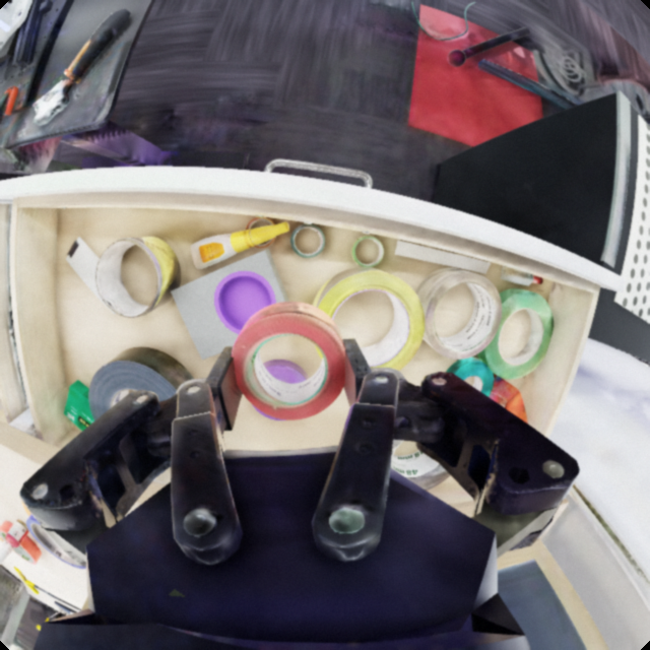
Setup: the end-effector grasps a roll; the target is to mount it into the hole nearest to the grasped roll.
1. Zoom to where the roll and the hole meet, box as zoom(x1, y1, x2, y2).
zoom(210, 210, 450, 450)
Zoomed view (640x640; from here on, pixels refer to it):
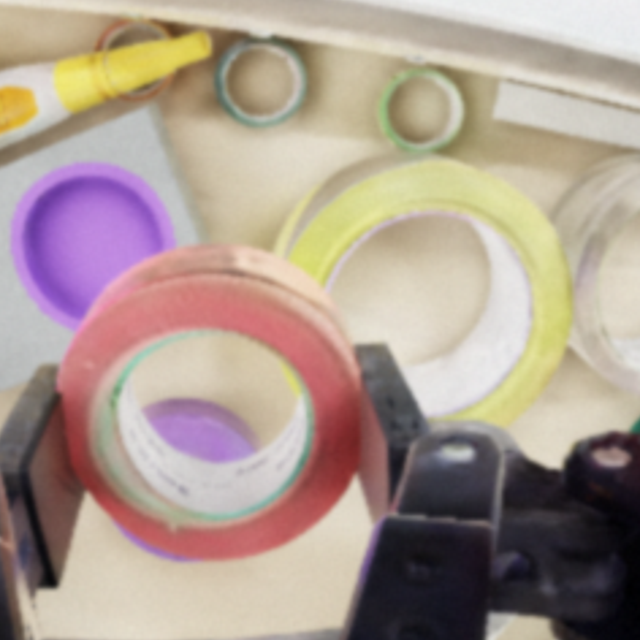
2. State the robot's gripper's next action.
Swing the roll's back end 4 degrees up in the image, pivoting on its leading end. Shift the roll 55 mm left and 10 mm down in the image. Then guide it straight in.
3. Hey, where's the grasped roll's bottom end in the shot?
[216, 384]
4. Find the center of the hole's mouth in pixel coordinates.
[91, 250]
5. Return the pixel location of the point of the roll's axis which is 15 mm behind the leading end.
[214, 424]
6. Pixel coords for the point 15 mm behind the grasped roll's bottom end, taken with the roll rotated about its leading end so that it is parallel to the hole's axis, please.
[212, 418]
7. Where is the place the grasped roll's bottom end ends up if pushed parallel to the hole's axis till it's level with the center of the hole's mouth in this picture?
[235, 219]
